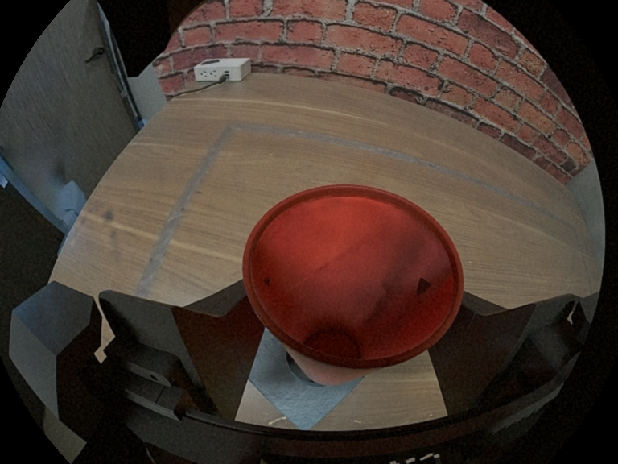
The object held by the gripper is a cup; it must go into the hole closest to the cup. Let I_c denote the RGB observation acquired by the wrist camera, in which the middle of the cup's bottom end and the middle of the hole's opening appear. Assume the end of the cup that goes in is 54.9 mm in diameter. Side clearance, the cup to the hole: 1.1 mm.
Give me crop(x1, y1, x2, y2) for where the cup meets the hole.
crop(180, 124, 520, 464)
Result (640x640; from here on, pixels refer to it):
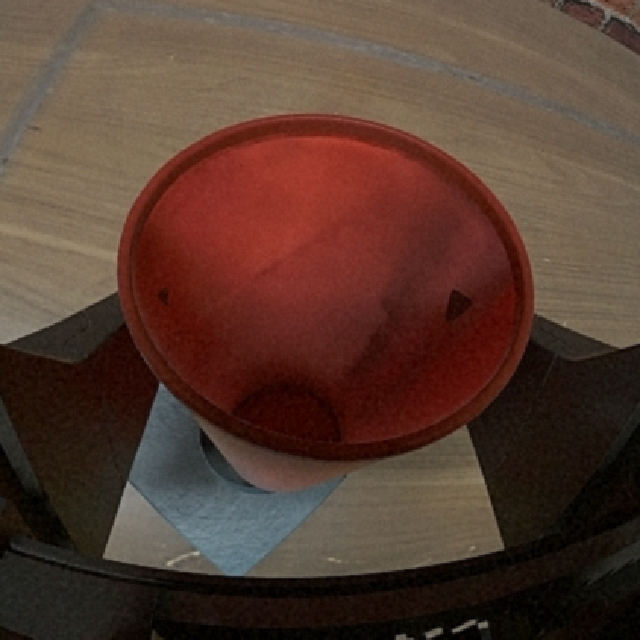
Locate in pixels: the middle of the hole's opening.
(262, 435)
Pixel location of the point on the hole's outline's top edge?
(262, 375)
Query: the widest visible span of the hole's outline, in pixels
124
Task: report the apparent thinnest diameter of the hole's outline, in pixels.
118
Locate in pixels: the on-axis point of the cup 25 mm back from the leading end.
(287, 422)
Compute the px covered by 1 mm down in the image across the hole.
2.1
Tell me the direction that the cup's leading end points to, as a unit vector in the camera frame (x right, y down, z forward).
[0.01, 0.71, 0.71]
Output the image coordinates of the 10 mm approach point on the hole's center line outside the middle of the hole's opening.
(266, 436)
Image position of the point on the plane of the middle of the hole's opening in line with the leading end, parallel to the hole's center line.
(279, 436)
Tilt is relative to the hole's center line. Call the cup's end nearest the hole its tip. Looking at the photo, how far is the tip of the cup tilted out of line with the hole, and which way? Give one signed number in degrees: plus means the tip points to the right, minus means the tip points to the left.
6°
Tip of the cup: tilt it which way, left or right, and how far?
6° to the left
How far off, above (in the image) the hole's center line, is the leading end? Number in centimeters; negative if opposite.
-0.1
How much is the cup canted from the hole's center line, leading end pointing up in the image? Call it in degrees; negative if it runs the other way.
-16
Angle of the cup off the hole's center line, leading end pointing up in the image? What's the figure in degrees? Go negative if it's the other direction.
-16
